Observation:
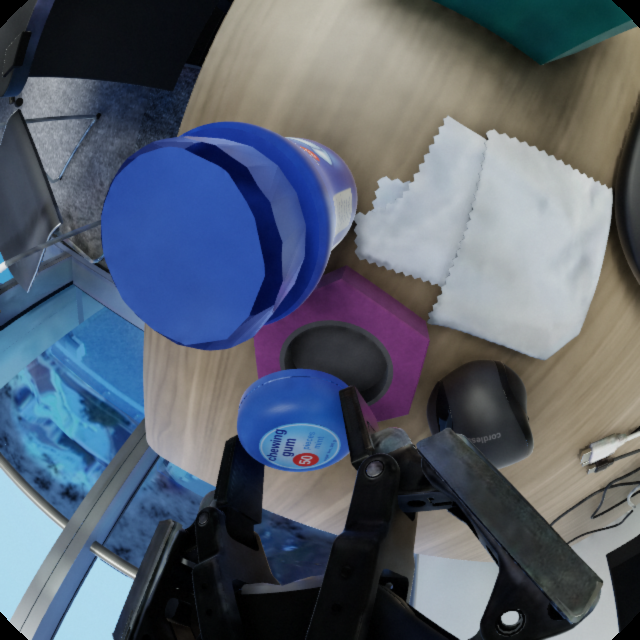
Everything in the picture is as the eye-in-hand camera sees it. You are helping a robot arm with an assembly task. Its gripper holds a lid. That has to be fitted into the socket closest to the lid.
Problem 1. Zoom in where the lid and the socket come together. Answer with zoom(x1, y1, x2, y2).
zoom(200, 260, 420, 480)
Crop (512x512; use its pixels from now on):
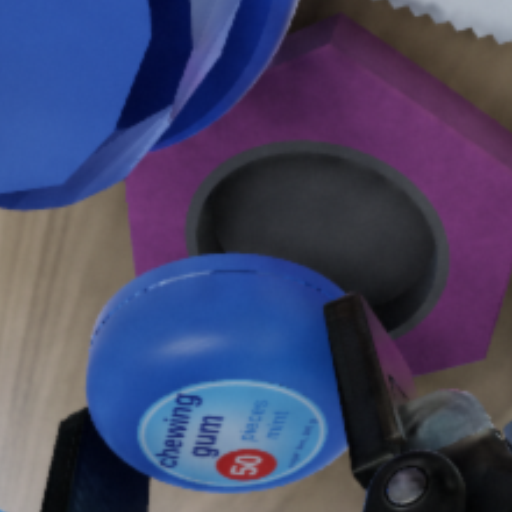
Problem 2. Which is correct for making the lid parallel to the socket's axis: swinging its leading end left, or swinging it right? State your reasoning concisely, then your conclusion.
Leading end at (229, 354)
20 mm back along its center line: (233, 435)
If it were straight, that would be at (201, 432)
The difference has a component of 30.5 px right
At about 5.63 px/mm, that's 30.5 / 5.63 = 5.4 mm
Its tail end leans asin(5.4 / 20) = 16° that way, so its leading end points left
Final answer: right
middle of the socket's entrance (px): (313, 258)
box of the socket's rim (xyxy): [196, 152, 437, 345]
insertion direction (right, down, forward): [0.20, -0.48, 0.85]
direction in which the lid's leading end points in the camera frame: [-0.08, -0.49, 0.87]
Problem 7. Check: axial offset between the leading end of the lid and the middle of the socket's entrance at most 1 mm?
no
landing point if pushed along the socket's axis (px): (266, 249)
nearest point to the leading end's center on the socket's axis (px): (285, 366)
